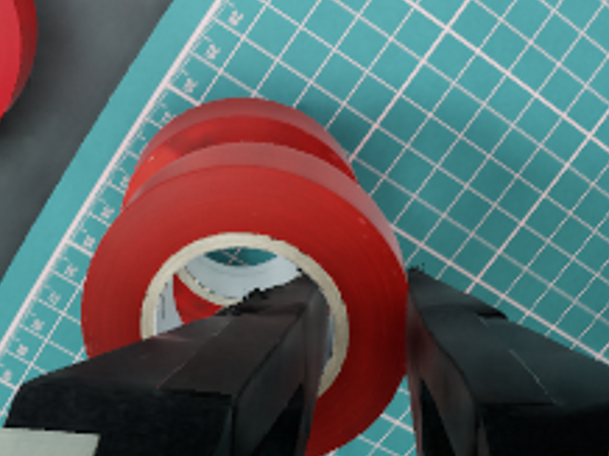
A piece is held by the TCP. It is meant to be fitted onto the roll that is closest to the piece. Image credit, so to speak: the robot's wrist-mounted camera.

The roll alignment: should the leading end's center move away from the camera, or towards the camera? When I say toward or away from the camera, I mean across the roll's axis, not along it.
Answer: away
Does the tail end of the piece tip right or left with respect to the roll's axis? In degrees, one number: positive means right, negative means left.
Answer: -6
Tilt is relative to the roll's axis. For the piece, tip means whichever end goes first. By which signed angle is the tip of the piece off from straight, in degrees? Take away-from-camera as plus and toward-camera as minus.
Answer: +6°
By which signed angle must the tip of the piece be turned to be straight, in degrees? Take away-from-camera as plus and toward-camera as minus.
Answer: -6°
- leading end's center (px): [253, 291]
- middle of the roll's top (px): [243, 240]
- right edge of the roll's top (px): [371, 234]
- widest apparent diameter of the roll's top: 252 px
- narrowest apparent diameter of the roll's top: 230 px
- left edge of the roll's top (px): [115, 246]
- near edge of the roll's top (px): [237, 116]
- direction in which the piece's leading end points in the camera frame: [0.00, -0.26, 0.97]
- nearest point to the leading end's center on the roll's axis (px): [246, 320]
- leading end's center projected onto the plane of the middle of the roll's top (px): [249, 215]
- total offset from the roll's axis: 6.7 mm
